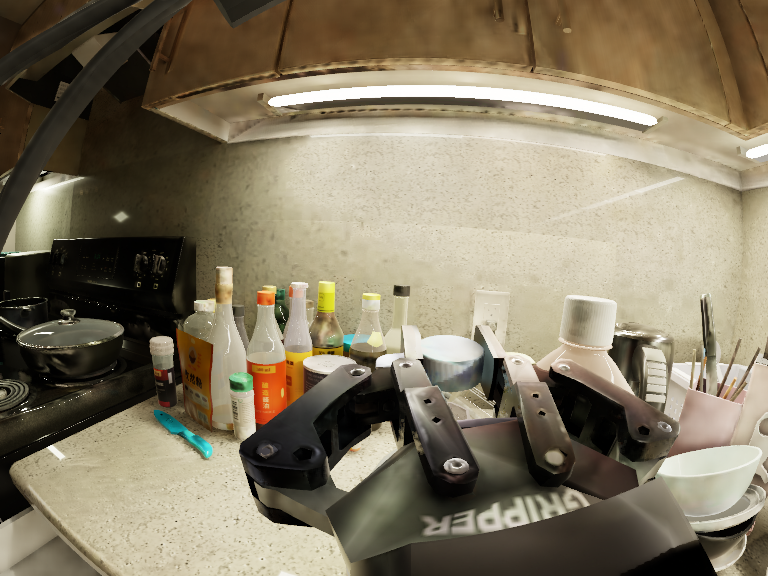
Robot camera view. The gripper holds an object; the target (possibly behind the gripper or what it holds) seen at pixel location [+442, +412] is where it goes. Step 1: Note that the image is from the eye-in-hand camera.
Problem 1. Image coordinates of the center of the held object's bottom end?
[447, 374]

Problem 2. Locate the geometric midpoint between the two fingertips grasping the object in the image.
[443, 343]

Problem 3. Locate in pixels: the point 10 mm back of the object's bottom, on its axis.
[449, 355]

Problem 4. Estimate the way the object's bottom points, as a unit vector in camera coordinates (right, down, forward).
[-0.02, 0.97, 0.24]

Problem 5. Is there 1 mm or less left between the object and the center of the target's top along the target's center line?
No

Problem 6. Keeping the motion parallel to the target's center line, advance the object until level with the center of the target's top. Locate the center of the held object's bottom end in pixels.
[443, 402]

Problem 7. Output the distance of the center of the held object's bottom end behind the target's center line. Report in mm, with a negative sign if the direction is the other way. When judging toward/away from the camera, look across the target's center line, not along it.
11

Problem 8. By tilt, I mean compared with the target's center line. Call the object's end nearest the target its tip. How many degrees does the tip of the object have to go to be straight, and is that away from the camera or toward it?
9°, toward the camera

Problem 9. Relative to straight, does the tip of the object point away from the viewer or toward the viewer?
away

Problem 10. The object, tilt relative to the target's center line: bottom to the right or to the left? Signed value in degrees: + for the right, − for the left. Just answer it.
0

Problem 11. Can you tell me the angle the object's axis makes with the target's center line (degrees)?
9
